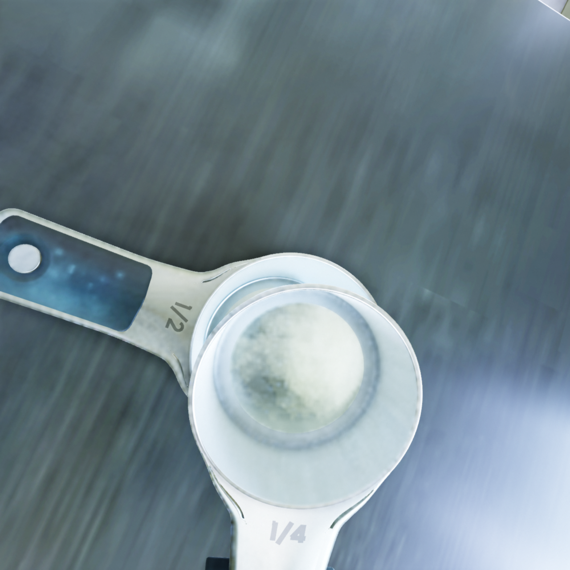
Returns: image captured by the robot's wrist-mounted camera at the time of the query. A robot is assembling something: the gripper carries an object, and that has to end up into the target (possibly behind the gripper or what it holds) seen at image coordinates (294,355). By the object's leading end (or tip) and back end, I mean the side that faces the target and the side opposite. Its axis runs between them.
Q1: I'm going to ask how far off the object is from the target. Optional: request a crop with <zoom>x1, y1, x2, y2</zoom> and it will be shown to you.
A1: <zoom>100, 220, 450, 570</zoom>
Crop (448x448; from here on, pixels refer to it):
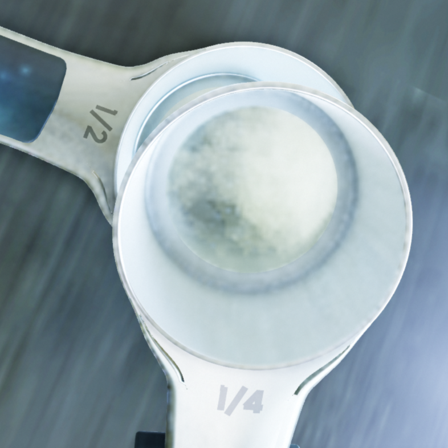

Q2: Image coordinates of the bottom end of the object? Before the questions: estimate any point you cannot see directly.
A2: (252, 189)

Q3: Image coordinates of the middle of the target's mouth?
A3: (248, 173)

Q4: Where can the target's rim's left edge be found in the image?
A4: (116, 176)

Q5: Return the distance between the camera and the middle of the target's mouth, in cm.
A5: 13.3 cm

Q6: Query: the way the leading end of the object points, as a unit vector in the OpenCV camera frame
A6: [-0.07, -0.10, 0.99]

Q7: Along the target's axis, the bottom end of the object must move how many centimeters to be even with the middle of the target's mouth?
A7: Hard to tell when looking along the axis: probably 0.80 to 2.20 cm. A look from the side would help.

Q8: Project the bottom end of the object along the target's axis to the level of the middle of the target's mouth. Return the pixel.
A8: (242, 184)

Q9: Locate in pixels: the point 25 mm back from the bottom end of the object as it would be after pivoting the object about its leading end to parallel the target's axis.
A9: (282, 205)

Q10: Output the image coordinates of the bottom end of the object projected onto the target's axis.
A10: (259, 178)

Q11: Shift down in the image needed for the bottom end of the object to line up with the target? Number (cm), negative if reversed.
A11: -0.27

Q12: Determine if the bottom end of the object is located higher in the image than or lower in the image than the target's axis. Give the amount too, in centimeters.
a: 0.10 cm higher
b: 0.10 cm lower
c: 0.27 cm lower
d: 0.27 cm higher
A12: c

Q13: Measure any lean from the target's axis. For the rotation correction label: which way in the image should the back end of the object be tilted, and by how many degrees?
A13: Right, 8°

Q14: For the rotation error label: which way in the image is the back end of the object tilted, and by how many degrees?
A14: Left, 8°

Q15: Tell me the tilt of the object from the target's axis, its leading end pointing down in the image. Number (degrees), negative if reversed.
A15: -11

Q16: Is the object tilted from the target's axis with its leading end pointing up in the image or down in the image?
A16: up
